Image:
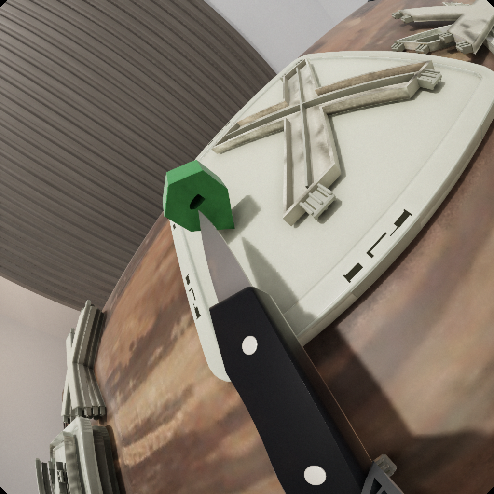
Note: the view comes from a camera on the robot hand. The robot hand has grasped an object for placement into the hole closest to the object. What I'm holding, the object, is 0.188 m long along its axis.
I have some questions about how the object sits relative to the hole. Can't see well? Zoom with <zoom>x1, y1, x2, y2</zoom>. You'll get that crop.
<zoom>160, 170, 260, 270</zoom>
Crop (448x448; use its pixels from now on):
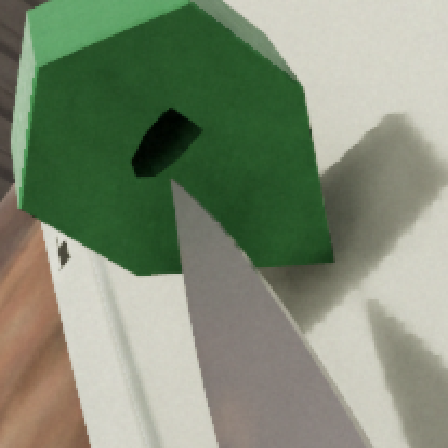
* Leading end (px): [173, 180]
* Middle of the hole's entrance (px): [160, 147]
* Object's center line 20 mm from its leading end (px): [205, 262]
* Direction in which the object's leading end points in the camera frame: [-0.34, -0.59, 0.73]
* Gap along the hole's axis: 4 mm
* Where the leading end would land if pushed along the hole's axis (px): [168, 166]
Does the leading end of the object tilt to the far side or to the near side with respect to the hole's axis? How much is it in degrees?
Near side, 0.1 degrees
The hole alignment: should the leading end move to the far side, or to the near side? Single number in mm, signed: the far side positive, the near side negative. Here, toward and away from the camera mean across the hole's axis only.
-3
